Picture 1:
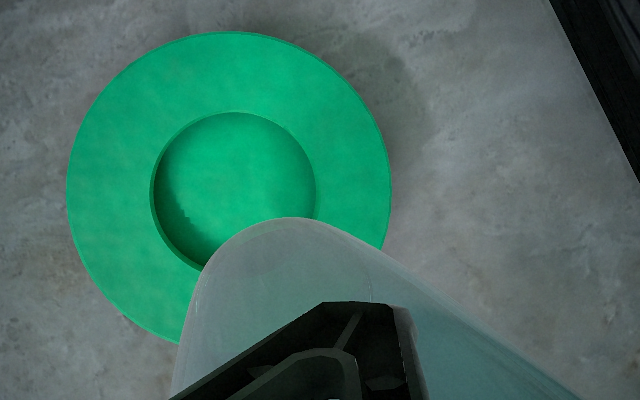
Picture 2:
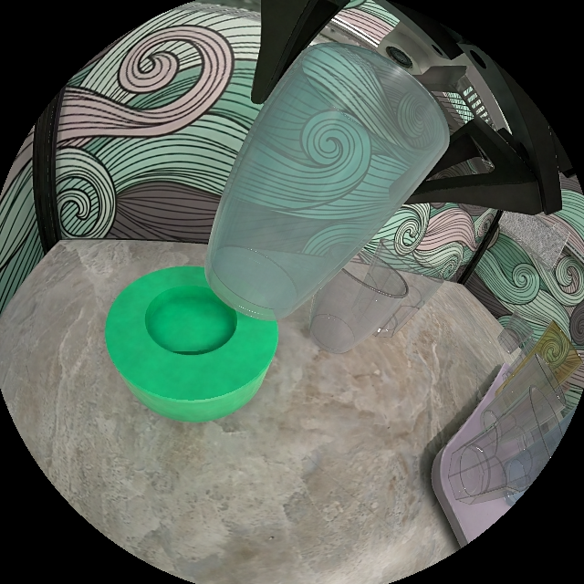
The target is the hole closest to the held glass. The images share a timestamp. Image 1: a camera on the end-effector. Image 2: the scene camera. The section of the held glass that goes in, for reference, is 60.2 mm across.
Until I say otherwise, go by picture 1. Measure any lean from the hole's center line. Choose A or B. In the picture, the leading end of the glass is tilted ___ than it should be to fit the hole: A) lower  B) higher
B
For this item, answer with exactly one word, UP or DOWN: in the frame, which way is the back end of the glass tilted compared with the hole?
DOWN
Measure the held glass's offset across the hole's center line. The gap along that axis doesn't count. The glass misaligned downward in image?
Yes
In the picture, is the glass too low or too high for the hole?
It's too low in the picture.
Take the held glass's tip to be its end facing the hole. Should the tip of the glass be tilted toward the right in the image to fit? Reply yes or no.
yes
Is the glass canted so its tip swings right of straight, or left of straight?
Left
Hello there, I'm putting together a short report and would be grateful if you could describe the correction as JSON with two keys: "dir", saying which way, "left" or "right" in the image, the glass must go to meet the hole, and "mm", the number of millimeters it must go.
{"dir": "left", "mm": 13.5}
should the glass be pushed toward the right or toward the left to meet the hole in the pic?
toward the left
